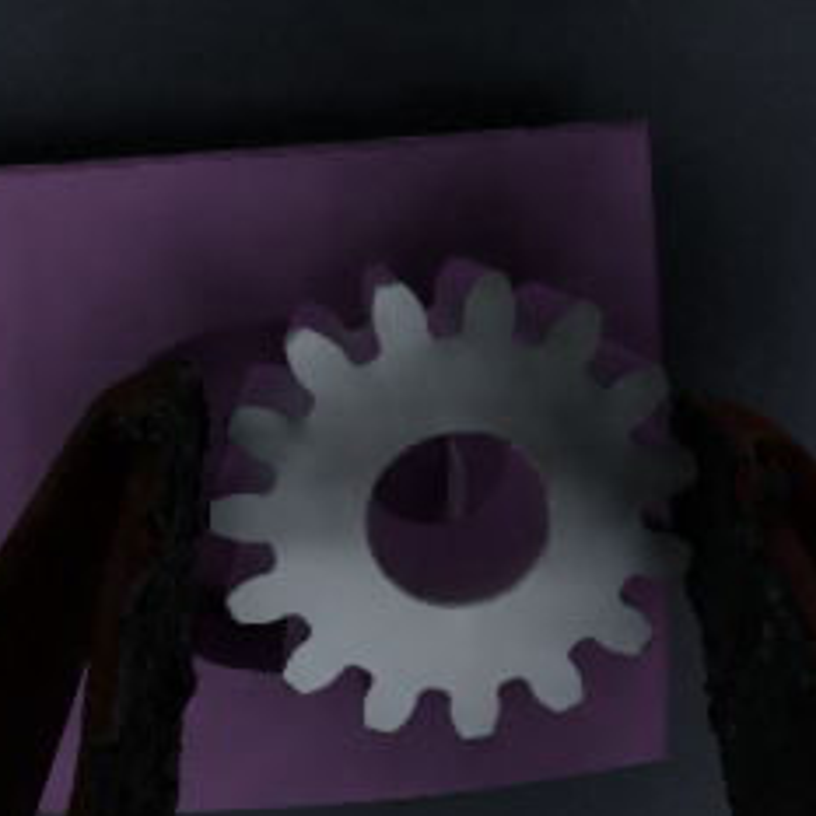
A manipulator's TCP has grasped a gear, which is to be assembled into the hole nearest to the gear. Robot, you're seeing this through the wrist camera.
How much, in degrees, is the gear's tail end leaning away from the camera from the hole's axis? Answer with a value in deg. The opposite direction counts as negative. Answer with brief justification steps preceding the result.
If it were straight, the gear would be seen about 18° from end-on
It's seen about 14° from end-on
Its tail end leans 18 - 14 = 4° closer to the camera, so its leading end points farther from the camera
Final answer: -4
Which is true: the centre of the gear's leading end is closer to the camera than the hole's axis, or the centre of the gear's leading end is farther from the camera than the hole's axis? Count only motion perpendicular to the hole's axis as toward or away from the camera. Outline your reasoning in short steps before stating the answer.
Leading end at (432, 455), hole at (273, 506)
Gap along the axis ≈ 16.4 mm
Pushed straight in, it lands at (417, 417)
Its miss has a component of 74.9 px closer to the camera
Scale that way ≈ 7.83 px/mm
Offset = 74.9 / 7.83 = 9.6 mm
Final answer: Closer
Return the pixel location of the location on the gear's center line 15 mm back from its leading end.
(447, 491)
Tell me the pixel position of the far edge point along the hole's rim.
(295, 673)
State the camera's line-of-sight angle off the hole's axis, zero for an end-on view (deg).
19
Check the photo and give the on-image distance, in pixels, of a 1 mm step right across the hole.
8.2
